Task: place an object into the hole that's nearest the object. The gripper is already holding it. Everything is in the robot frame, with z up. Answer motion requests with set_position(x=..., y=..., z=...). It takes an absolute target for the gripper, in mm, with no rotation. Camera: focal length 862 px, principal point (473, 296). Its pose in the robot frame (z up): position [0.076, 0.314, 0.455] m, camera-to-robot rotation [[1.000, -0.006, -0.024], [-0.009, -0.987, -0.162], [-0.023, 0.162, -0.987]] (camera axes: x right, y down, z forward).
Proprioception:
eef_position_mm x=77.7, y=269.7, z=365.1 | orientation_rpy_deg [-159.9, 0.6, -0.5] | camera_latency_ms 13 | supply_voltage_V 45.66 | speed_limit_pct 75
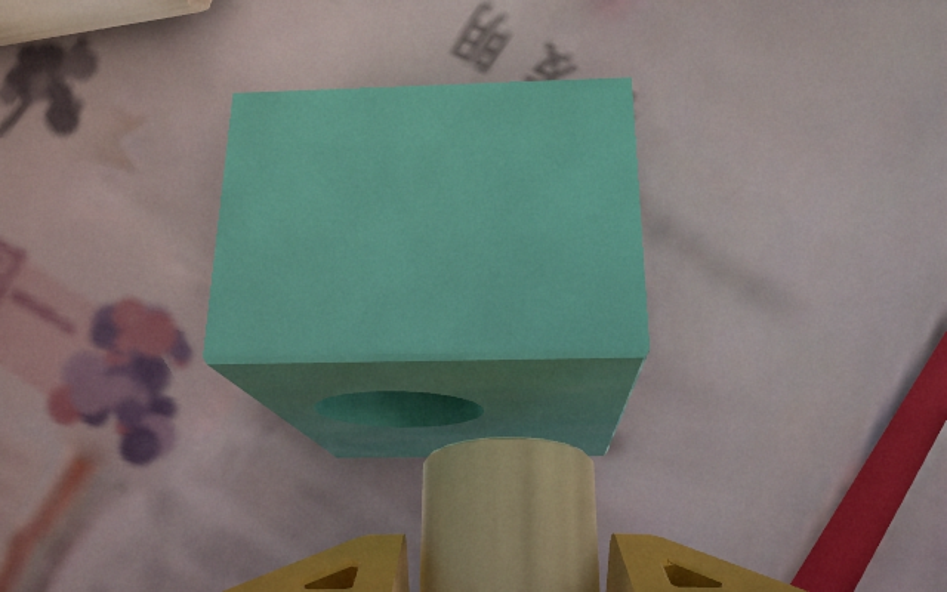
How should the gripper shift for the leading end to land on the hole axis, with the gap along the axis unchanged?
set_position(x=65.0, y=268.4, z=362.6)

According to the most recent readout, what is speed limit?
75%

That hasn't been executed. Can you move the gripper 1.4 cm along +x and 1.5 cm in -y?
set_position(x=91.7, y=254.7, z=365.1)
